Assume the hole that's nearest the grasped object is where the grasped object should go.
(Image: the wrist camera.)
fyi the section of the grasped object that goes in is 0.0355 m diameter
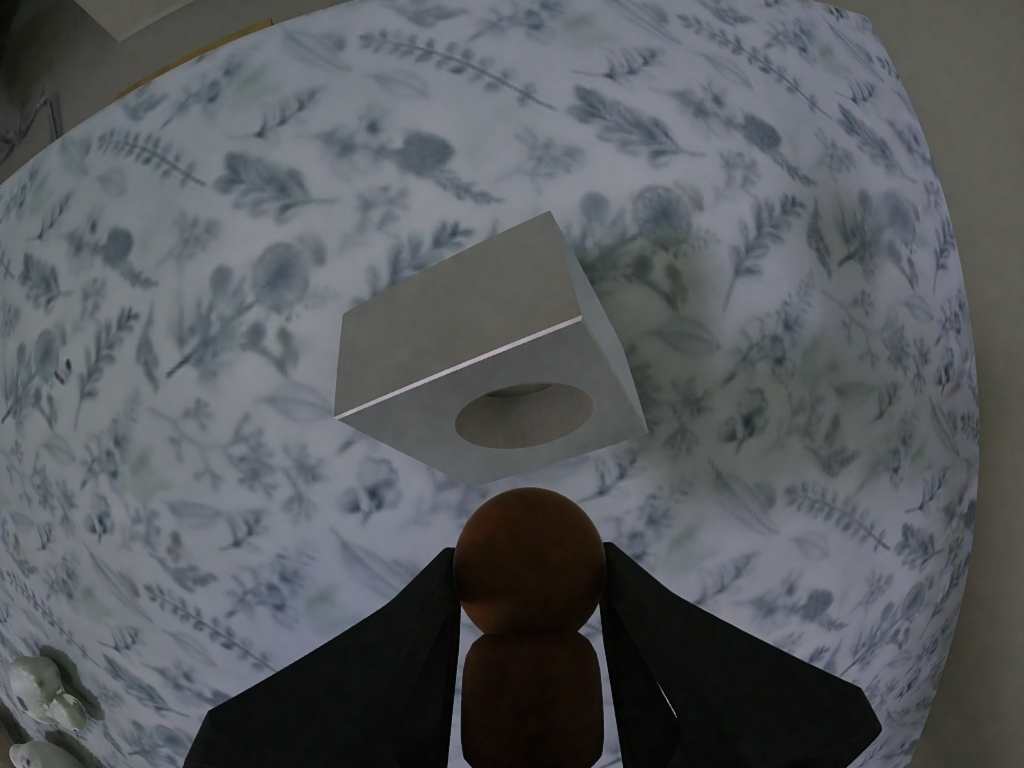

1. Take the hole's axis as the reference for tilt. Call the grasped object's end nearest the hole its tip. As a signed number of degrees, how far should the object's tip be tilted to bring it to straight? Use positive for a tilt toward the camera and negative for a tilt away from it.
-2°
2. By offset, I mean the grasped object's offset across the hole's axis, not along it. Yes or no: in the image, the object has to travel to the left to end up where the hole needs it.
No
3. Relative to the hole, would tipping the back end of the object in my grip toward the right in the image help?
Yes
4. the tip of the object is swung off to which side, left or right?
right
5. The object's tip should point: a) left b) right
a
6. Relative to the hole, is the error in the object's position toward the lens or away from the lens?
Away from the lens
